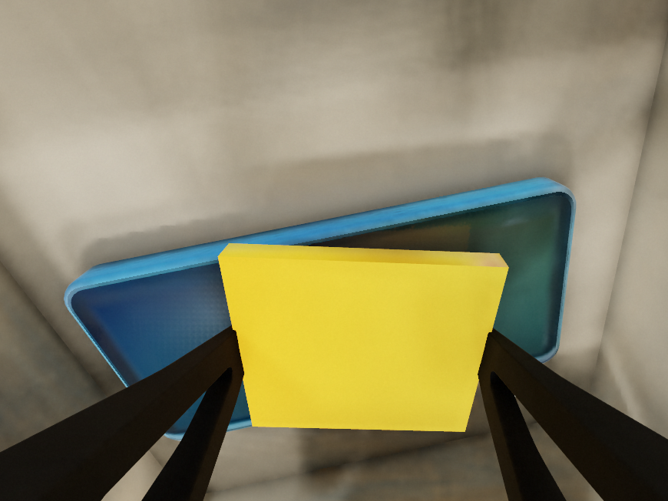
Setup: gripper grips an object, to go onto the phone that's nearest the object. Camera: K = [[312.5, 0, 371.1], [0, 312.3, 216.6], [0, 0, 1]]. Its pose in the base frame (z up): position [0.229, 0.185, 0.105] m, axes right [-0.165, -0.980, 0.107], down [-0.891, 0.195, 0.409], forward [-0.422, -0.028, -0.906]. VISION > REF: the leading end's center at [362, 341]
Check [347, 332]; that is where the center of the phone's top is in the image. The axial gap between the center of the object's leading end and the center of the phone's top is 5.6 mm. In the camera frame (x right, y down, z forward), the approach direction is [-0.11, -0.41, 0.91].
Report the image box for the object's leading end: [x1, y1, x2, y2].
[229, 243, 499, 413]
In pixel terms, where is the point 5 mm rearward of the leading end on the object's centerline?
[361, 352]
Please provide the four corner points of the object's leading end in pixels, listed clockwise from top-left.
[229, 243], [499, 252], [460, 413], [258, 407]
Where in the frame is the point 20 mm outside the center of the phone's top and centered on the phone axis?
[350, 379]
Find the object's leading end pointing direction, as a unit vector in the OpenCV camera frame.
[0.01, -0.42, 0.91]
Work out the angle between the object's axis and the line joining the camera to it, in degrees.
46.7 deg
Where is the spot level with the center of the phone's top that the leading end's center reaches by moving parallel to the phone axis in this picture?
[360, 329]
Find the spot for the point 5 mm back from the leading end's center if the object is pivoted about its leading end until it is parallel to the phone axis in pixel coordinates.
[363, 352]
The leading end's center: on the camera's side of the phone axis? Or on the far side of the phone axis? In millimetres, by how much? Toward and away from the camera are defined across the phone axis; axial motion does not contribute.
camera's side, 0.7 mm
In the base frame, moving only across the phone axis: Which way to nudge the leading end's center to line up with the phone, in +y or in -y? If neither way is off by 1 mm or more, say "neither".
+y
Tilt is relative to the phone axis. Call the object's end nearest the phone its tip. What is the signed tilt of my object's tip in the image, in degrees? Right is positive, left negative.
6.7°
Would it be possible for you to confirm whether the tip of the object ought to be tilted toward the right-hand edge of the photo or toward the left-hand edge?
It ought to be tilted toward the left-hand edge.
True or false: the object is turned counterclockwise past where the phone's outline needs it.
False
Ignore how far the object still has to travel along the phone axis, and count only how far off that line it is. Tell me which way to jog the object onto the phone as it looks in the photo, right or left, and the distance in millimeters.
Left, 4.9 millimeters
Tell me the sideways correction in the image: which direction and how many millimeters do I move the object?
Left, 4.9 mm
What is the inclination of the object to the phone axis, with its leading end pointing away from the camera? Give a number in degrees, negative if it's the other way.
-0.4
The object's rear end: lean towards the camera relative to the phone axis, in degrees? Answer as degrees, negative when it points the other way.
-0.4
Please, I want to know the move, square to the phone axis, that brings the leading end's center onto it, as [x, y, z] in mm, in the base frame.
[0.0, 4.9, 0.0]
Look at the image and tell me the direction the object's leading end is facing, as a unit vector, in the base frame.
[-0.01, -0.12, -0.99]
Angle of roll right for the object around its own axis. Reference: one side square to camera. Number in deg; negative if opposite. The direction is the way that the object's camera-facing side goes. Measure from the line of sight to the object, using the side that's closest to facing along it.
-0.7
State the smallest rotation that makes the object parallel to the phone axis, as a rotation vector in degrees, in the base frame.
[7, 0, 0]
